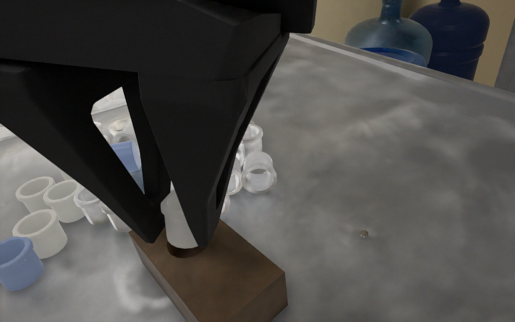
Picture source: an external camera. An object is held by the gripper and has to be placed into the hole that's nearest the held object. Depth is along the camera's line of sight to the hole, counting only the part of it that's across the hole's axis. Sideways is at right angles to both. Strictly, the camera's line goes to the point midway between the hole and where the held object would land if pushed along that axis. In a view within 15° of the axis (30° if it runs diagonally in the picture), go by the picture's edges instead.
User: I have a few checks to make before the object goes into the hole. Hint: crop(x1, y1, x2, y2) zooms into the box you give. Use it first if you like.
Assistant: crop(150, 180, 250, 280)
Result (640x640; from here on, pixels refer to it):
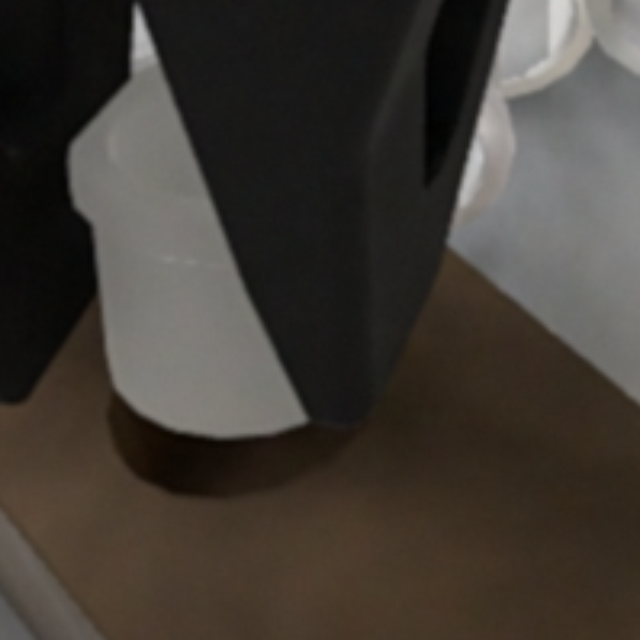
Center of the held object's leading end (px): [245, 354]
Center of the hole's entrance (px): [248, 384]
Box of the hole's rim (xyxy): [105, 283, 388, 498]
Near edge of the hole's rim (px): [280, 486]
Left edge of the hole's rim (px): [107, 436]
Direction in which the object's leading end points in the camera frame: [-0.06, 0.91, 0.42]
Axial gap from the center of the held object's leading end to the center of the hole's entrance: 3 mm
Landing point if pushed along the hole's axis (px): [254, 384]
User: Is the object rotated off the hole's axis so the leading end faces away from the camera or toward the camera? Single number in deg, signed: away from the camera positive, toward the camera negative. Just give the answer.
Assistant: -5
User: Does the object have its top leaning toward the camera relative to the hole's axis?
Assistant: No
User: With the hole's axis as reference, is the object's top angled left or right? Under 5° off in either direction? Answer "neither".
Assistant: Right
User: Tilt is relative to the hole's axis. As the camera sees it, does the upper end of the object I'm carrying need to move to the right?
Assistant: No
